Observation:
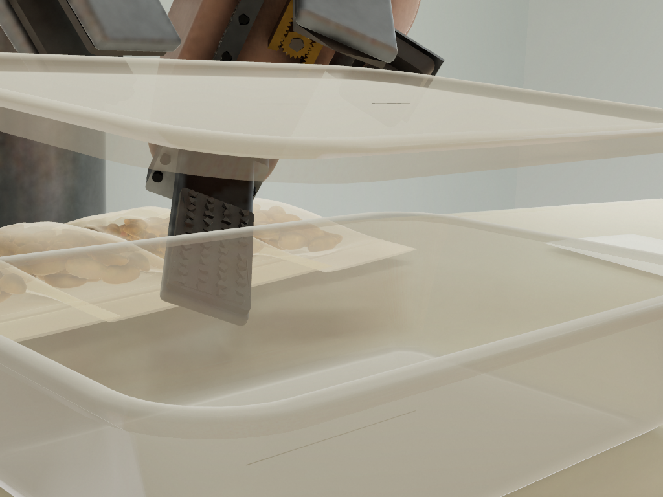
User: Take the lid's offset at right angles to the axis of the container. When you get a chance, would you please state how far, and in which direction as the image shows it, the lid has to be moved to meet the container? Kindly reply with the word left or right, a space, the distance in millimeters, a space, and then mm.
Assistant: right 3.4 mm
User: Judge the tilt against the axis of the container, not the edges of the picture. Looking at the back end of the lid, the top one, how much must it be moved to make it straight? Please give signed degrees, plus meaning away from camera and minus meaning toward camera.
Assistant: +2°
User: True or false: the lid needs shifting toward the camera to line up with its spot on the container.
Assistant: False
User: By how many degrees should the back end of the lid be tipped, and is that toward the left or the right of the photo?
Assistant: 4°, toward the left.
